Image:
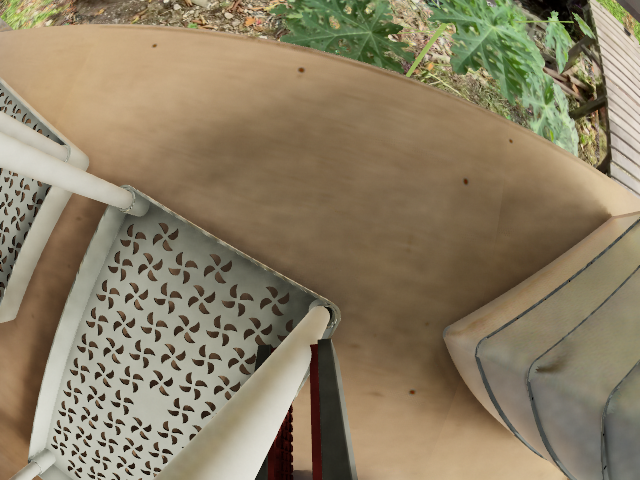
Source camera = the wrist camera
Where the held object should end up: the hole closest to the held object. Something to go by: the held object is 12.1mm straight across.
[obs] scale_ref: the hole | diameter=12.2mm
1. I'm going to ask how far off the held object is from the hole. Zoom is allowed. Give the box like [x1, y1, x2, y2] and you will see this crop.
[280, 270, 380, 370]
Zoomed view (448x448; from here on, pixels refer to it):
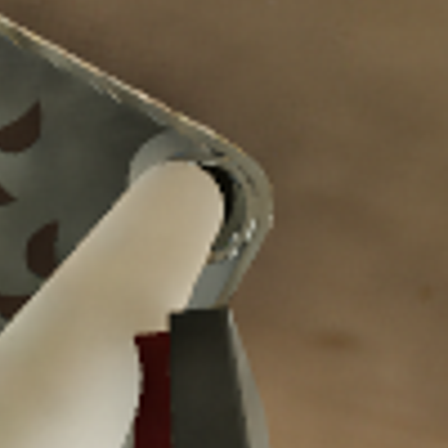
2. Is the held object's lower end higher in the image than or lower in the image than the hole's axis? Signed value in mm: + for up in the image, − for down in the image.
1.9
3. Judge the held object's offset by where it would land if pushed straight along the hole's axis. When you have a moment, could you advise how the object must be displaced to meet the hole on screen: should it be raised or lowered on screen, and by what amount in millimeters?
Lowered, 1.9 mm
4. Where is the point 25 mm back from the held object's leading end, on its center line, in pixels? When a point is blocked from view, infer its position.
(150, 247)
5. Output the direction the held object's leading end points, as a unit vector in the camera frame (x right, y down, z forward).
[0.11, 0.05, 0.99]
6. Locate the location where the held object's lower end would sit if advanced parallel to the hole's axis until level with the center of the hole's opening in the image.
(169, 195)
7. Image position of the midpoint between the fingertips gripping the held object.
(93, 416)
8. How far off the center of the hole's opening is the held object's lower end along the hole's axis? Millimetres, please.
Hard to tell from nearly end-on: about 0 to 15 mm. A look from the side would help.
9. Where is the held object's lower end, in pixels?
(176, 207)
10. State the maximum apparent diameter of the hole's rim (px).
92
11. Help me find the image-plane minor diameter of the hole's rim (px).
89
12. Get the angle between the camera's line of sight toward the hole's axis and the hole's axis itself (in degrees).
12
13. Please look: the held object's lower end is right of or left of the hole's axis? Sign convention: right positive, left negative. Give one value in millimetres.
-3.8
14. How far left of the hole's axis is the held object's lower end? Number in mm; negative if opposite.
3.8
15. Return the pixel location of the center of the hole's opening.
(198, 208)
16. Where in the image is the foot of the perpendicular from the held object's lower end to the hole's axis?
(206, 221)
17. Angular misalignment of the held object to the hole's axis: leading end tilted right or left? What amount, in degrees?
12° right
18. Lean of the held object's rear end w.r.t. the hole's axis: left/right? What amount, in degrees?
12° left
